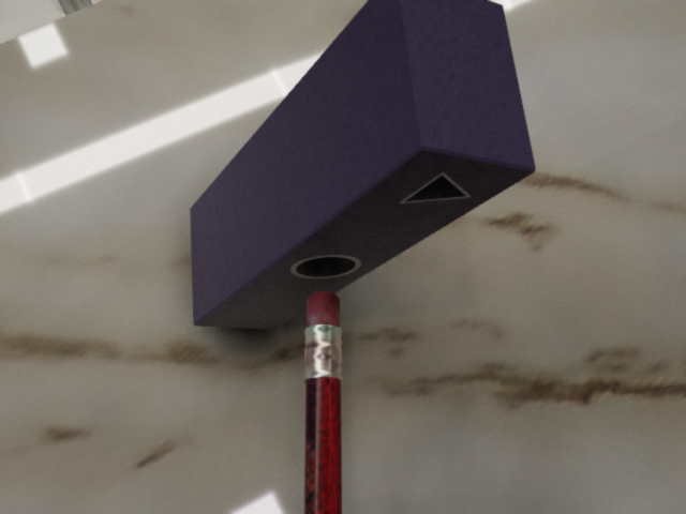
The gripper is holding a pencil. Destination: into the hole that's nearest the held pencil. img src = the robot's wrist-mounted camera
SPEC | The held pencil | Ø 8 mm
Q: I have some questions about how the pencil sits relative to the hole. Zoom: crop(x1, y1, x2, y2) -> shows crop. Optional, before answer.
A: crop(200, 200, 440, 440)
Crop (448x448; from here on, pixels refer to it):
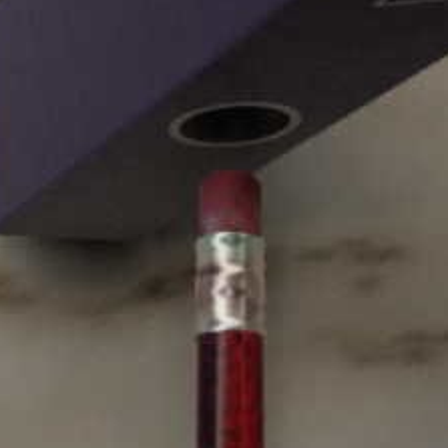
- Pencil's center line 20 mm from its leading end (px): [230, 344]
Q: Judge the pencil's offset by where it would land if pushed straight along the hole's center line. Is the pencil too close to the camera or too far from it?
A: Too far
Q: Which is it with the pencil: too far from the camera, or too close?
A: Too far from the camera, 8.1 mm.
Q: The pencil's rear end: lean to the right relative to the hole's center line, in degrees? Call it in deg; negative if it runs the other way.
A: -5
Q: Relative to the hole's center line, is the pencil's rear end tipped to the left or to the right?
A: Left
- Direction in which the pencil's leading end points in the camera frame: [-0.01, -0.91, 0.41]
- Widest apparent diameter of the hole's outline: 112 px
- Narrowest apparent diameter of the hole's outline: 36 px
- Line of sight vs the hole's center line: 71 degrees
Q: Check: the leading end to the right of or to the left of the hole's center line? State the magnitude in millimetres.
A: Left, 1.1 mm
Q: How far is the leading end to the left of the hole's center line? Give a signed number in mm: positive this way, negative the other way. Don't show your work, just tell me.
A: 1.1
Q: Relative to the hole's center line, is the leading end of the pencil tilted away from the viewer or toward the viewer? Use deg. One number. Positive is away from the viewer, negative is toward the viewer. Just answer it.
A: 5
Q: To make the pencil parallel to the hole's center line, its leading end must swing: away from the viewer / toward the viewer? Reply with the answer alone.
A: Toward
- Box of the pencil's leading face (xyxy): [199, 167, 261, 189]
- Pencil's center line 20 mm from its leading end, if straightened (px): [245, 346]
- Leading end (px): [230, 178]
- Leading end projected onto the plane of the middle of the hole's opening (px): [227, 147]
